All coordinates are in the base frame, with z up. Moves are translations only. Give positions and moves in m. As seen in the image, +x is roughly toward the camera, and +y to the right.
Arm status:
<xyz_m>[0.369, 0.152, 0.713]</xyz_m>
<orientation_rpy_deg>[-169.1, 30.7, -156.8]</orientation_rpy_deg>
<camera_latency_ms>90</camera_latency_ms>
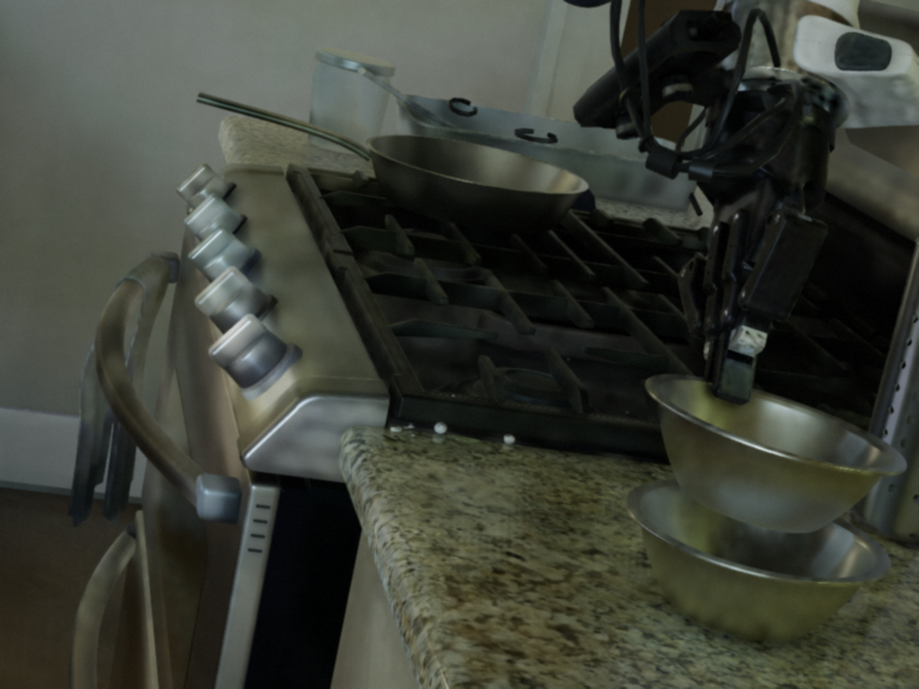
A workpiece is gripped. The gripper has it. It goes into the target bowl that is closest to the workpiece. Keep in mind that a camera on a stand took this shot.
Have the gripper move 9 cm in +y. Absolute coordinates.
[0.369, 0.242, 0.713]
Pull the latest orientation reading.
[-169.1, 30.7, -156.8]
